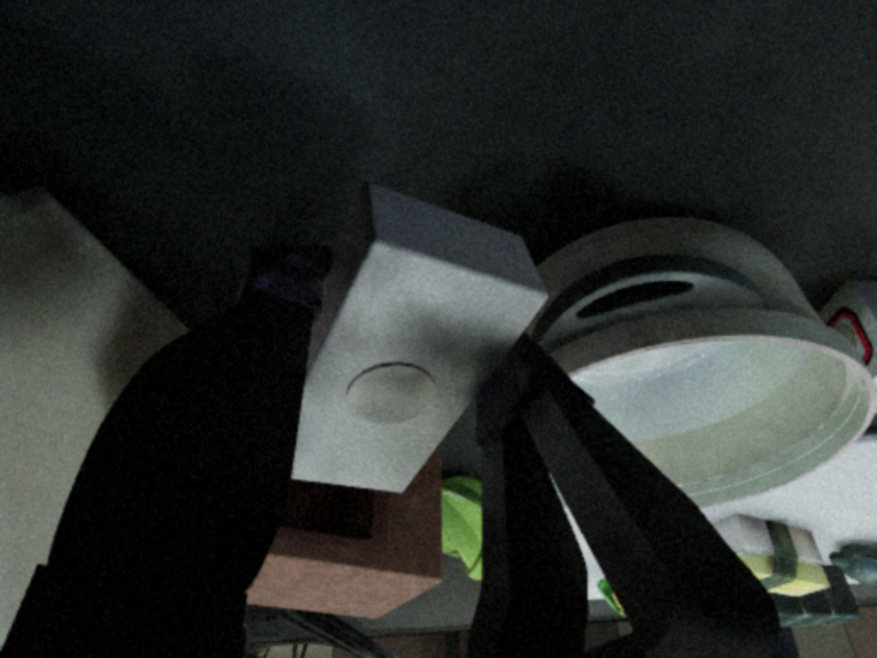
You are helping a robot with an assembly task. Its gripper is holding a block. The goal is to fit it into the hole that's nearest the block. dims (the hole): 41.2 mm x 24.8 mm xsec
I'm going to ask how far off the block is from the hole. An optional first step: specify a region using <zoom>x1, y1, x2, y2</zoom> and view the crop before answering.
<zoom>170, 180, 630, 640</zoom>
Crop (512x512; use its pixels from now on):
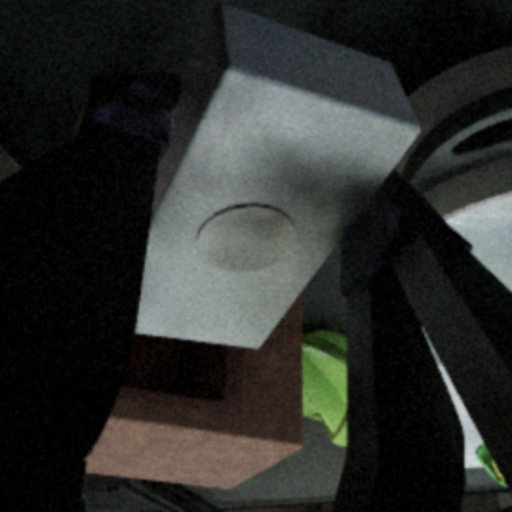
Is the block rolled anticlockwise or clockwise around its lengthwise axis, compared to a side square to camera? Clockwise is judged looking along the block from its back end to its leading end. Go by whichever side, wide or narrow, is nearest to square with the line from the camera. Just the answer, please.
Anticlockwise
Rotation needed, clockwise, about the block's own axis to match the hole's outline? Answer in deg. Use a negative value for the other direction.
4
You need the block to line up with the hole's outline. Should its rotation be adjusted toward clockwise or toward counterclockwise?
It should be adjusted toward clockwise.
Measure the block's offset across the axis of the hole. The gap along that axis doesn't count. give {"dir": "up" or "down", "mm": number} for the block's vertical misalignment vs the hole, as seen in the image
{"dir": "up", "mm": 3}
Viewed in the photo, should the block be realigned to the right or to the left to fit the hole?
Left
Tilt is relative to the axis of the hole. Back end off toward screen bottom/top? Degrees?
Toward screen top, 11°
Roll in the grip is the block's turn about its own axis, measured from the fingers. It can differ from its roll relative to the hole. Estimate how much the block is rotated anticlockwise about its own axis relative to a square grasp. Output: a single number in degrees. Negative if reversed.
7
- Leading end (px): (181, 301)
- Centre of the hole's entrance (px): (151, 341)
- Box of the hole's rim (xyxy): [58, 279, 229, 403]
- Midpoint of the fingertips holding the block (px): (264, 124)
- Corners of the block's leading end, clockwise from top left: (102, 251), (249, 277), (259, 351), (97, 330)
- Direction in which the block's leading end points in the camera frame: [-0.44, 0.70, 0.56]
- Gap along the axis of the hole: 17 mm
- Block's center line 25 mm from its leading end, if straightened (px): (221, 251)
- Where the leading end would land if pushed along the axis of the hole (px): (158, 329)
